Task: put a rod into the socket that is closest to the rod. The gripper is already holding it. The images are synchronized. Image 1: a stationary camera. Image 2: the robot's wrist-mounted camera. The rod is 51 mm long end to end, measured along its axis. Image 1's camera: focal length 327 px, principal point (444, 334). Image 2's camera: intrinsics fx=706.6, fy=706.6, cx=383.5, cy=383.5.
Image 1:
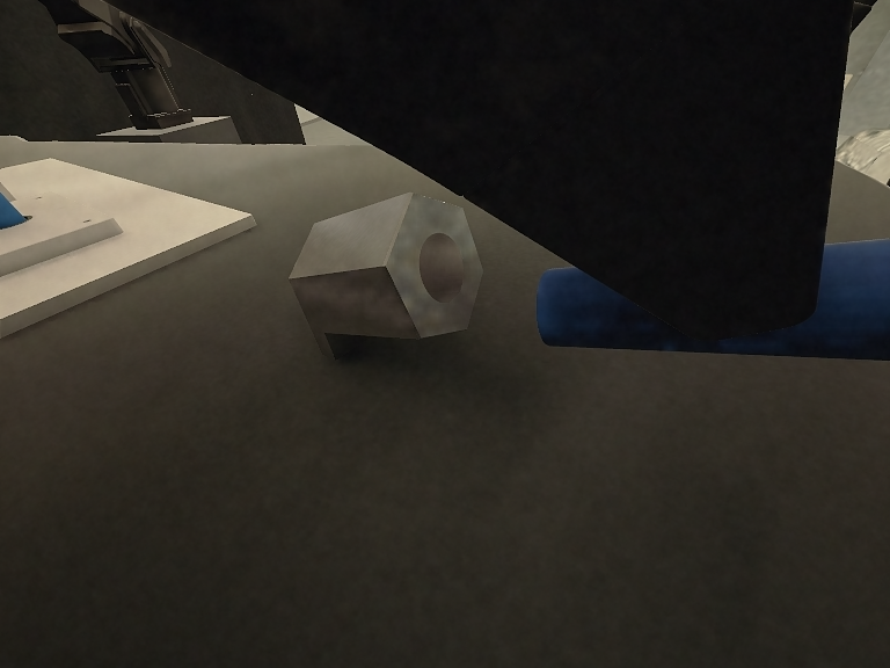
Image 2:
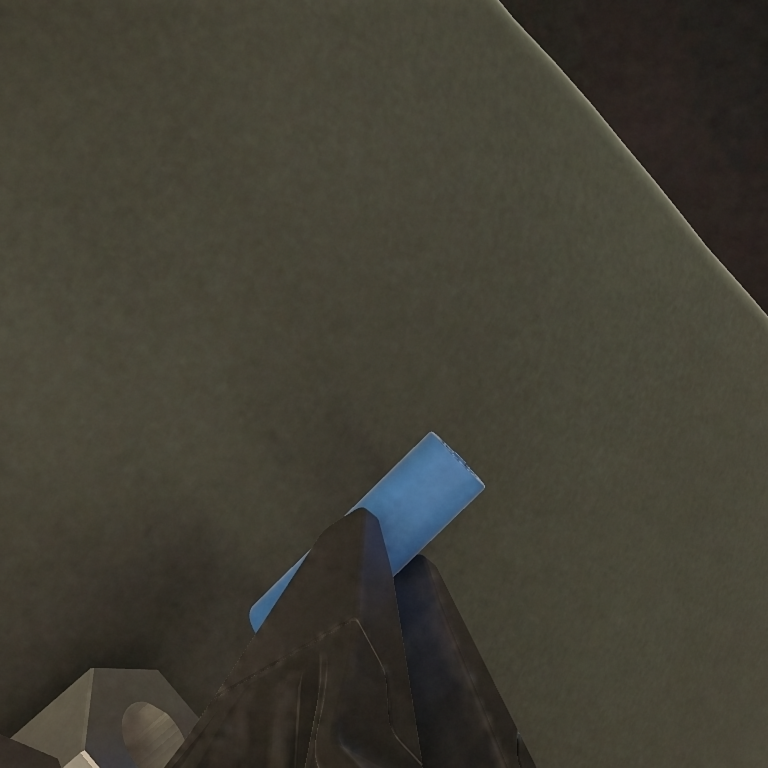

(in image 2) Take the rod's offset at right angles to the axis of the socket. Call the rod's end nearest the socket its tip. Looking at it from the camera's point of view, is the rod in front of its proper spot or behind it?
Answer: behind
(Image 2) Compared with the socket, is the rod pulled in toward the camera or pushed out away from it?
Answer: Pushed out
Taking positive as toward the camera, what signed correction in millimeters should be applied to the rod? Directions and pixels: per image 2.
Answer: +9.6 mm
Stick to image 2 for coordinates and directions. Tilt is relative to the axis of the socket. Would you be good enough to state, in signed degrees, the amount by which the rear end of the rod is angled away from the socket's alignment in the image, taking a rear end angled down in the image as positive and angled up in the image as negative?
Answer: -3.6°
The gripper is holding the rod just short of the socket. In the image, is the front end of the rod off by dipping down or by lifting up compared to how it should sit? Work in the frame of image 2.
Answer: down
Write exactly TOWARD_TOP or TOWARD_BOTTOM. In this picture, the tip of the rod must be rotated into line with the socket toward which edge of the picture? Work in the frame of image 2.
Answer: TOWARD_TOP
